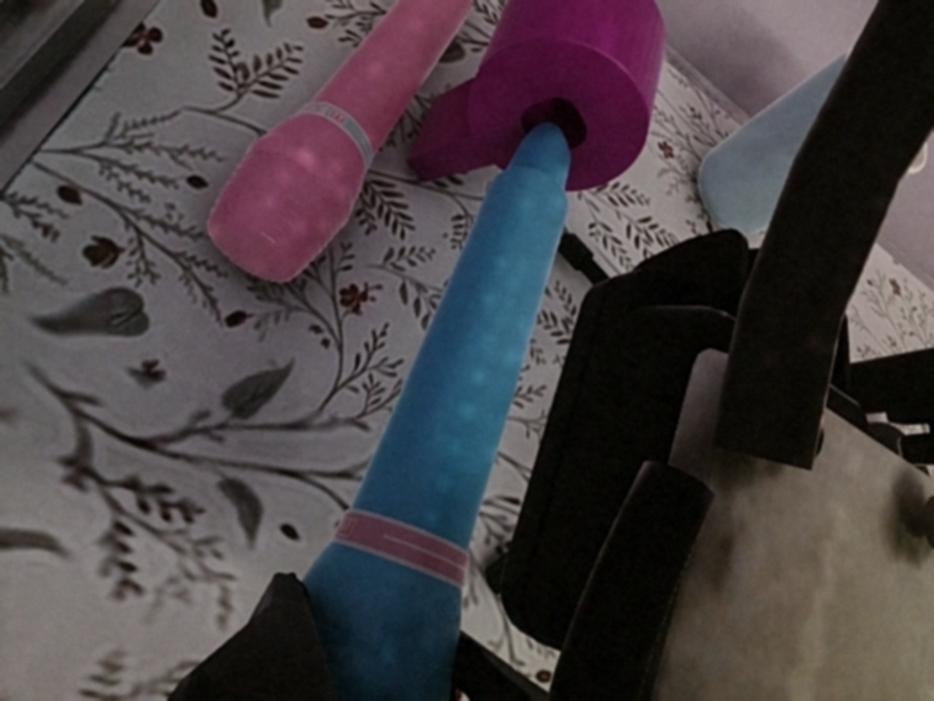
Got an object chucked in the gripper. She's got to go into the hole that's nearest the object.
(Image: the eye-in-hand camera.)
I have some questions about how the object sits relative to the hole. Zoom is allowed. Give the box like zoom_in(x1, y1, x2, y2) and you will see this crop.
zoom_in(440, 20, 700, 280)
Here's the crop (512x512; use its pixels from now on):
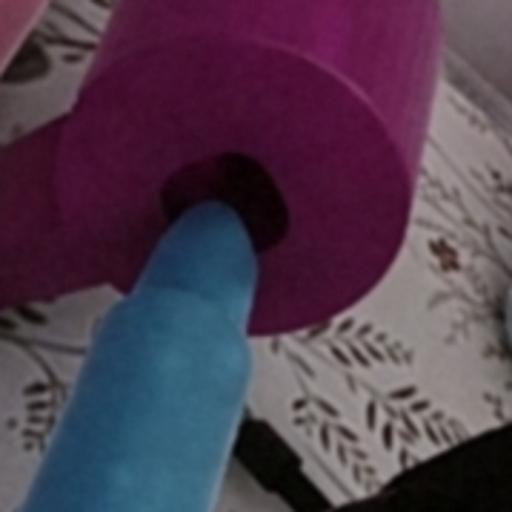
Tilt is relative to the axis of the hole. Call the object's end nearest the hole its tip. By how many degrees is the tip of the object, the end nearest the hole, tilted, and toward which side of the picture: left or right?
2° to the right
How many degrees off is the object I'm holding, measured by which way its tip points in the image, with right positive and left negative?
2°
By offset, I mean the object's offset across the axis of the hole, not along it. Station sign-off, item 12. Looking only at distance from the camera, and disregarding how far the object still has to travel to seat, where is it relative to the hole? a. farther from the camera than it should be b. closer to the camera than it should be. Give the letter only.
a
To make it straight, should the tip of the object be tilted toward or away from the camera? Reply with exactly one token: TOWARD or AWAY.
TOWARD
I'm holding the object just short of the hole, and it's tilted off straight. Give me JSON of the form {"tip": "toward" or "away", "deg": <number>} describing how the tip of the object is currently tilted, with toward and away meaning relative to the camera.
{"tip": "away", "deg": 4}
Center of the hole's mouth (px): (224,210)
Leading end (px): (216,235)
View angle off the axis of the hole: 42°
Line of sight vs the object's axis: 39°
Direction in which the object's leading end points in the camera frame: [0.31, -0.84, 0.45]
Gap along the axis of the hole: 4 mm
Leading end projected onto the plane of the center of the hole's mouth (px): (220,220)
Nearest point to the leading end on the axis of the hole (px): (219,225)
